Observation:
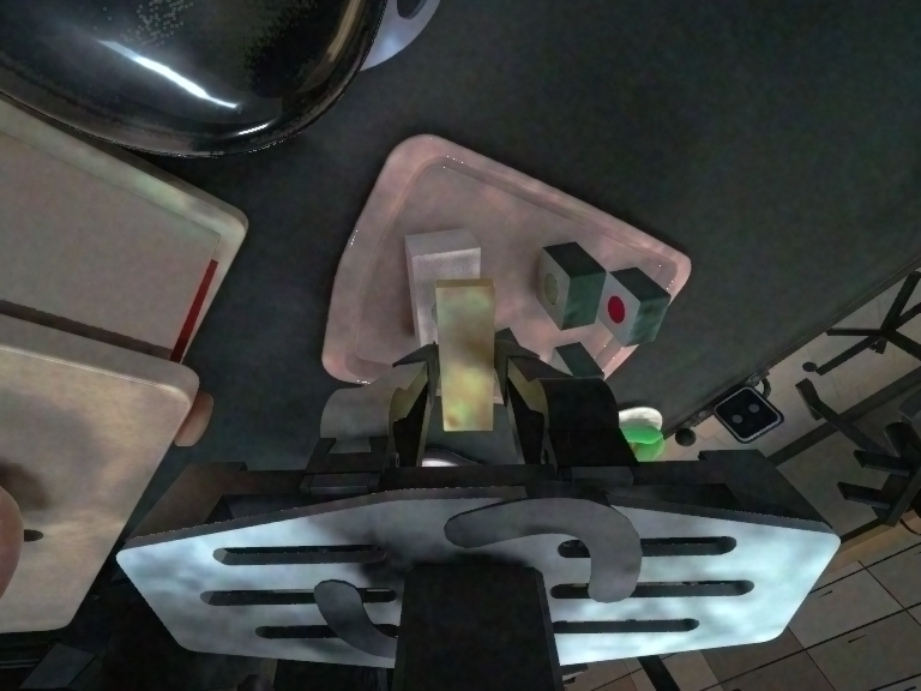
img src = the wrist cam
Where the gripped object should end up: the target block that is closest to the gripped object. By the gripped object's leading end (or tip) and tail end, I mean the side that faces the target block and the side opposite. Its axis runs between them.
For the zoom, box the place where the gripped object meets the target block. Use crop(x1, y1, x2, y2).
crop(380, 240, 600, 460)
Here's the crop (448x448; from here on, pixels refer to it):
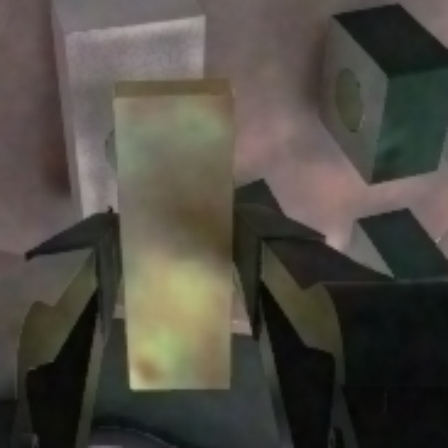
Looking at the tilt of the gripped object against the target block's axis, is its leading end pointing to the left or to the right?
right
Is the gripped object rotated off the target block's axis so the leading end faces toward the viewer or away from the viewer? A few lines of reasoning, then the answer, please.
Leading end at (176, 236)
10 mm back along its center line: (177, 258)
If it were straight, that would be at (188, 265)
The difference has a component of 8.9 px toward the viewer
At about 3.09 px/mm, that's 8.9 / 3.09 = 2.9 mm
Its tail end leans asin(2.9 / 10) = 17° that way, so its leading end points away from the viewer
So: away
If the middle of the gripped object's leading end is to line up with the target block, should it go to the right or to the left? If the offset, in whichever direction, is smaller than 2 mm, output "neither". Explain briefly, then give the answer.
Leading end at (176, 236), target block at (140, 147)
Gap along the axis ≈ 35.9 mm
Pushed straight on, it lands at (139, 146)
Its miss has a component of 0.4 px to the left
Scale that way ≈ 3.79 px/mm
Offset = 0.4 / 3.79 = 0.1 mm
So: neither
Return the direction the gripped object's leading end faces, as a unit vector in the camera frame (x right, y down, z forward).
[0.01, -0.48, 0.88]
